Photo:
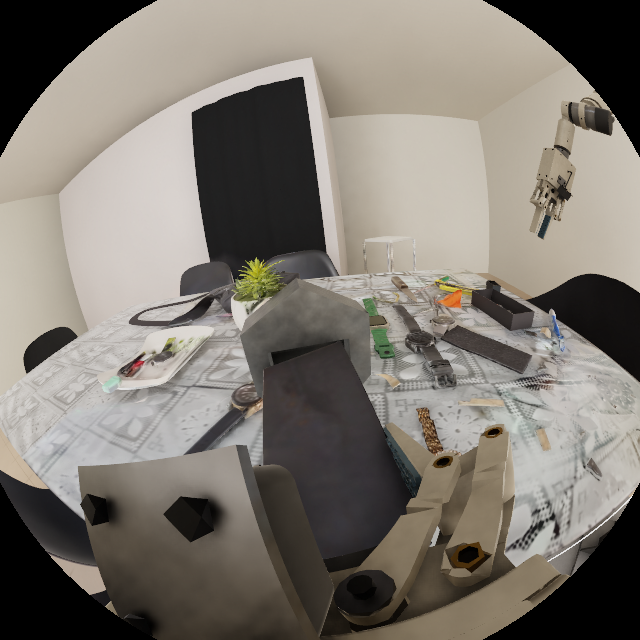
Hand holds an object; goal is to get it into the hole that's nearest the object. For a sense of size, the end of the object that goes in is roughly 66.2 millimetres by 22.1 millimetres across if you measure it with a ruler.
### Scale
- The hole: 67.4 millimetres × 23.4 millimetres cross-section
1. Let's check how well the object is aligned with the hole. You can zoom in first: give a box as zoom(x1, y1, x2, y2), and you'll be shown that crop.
zoom(150, 290, 490, 630)
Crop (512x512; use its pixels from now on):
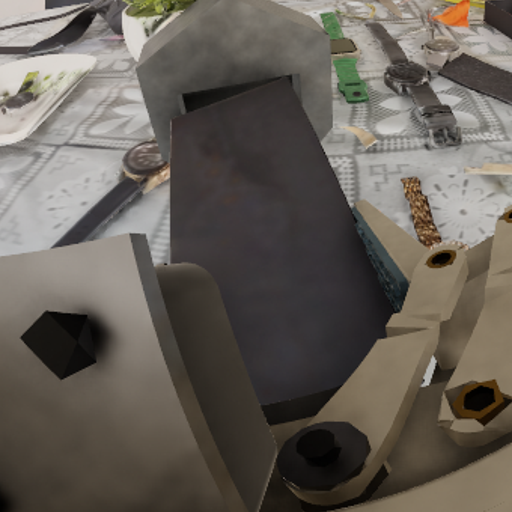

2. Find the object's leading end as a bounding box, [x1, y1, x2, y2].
[170, 75, 297, 146]

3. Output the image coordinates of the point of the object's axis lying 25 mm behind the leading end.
(240, 143)

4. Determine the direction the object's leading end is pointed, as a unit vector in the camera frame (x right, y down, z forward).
[-0.16, -0.45, 0.88]

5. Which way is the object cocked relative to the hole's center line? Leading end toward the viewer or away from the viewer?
toward

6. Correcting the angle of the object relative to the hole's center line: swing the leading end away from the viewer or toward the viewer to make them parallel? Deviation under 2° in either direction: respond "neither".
away

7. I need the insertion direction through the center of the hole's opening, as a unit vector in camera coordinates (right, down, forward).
[-0.16, -0.36, 0.92]

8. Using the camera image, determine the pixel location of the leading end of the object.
(235, 113)

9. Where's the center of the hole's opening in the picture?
(241, 102)

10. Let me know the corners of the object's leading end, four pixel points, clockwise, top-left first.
(170, 118), (287, 75), (297, 106), (187, 146)

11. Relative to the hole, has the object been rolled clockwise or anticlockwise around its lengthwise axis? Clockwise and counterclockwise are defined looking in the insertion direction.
anticlockwise

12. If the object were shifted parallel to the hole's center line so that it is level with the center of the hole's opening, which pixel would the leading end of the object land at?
(233, 107)

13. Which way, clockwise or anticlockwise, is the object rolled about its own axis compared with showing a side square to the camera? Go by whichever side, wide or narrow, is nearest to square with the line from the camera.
anticlockwise

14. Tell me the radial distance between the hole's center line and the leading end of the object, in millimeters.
5.1
